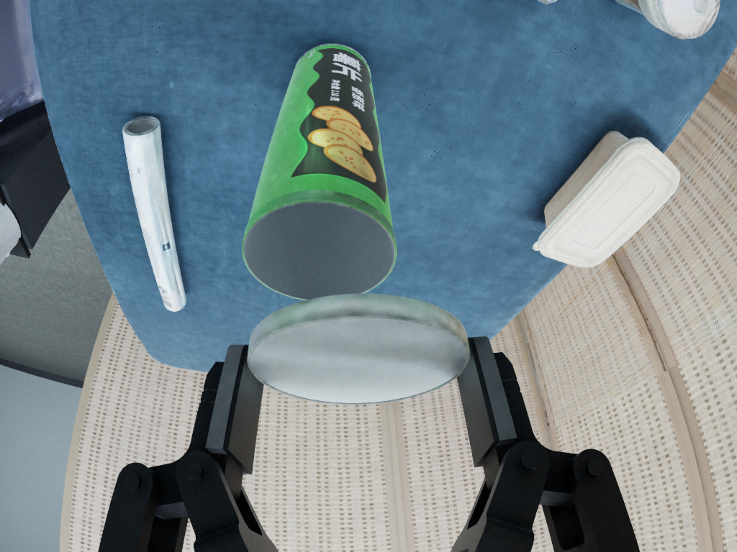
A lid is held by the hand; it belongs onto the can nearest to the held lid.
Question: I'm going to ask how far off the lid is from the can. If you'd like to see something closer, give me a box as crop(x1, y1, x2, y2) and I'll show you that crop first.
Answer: crop(190, 60, 550, 420)
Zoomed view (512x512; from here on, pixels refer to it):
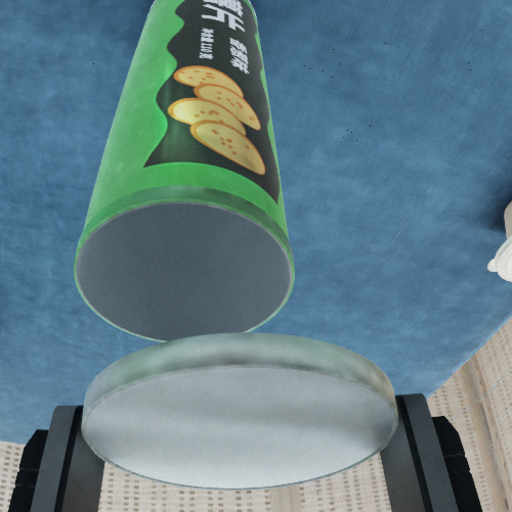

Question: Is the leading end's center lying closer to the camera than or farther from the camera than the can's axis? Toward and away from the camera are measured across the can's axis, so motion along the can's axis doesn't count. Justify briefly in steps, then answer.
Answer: Leading end at (239, 418), can at (183, 283)
Gap along the axis ≈ 50.7 mm
Pushed straight on, it lands at (233, 253)
Its miss has a component of 31.0 px closer to the camera
Scale that way ≈ 2.25 px/mm
Offset = 31.0 / 2.25 = 13.8 mm
Answer: closer

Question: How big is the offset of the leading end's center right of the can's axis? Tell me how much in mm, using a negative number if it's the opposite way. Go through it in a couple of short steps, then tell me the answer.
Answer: Leading end at (239, 418), can at (183, 283)
Gap along the axis ≈ 50.7 mm
Pushed straight on, it lands at (233, 253)
Its miss has a component of 49.8 px right
Scale that way ≈ 3.41 px/mm
Offset = 49.8 / 3.41 = 14.6 mm
Answer: 14.6

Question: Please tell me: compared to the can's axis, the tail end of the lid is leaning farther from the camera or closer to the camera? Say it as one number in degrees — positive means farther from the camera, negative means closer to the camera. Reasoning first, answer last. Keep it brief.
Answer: If it were straight, the lid would be seen about 65° from end-on
It's seen about 65° from end-on
Its tail end leans 65 - 65 = 0°
Answer: 0
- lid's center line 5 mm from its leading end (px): (240, 438)
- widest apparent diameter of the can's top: 223 px
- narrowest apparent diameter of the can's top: 144 px
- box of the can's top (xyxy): [72, 199, 295, 344]
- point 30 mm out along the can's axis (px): (180, 369)
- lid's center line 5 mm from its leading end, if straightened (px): (240, 438)
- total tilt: 1 deg
